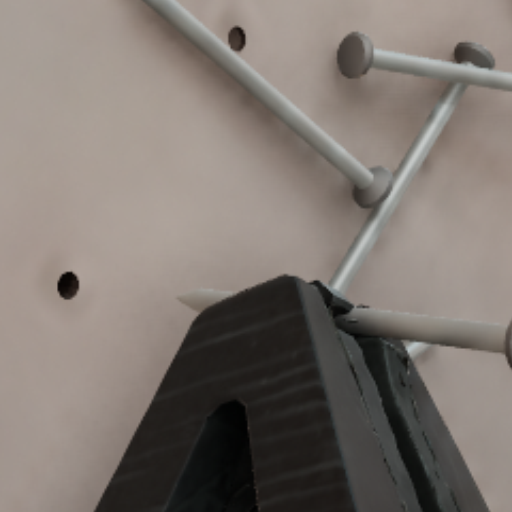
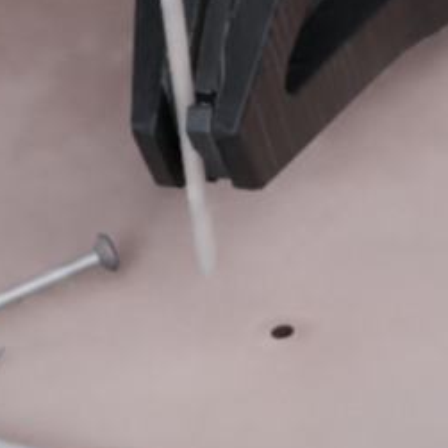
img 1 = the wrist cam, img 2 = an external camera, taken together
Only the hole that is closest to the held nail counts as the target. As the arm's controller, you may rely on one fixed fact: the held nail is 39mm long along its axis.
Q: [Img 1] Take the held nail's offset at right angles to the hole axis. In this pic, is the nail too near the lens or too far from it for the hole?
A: Too far
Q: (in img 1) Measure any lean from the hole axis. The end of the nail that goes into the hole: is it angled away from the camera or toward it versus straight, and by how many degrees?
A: Away from the camera, 5°
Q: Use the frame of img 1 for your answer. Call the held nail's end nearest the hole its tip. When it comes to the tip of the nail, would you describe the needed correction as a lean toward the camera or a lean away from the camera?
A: Toward
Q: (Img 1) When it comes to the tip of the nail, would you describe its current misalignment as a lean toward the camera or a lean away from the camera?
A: Away
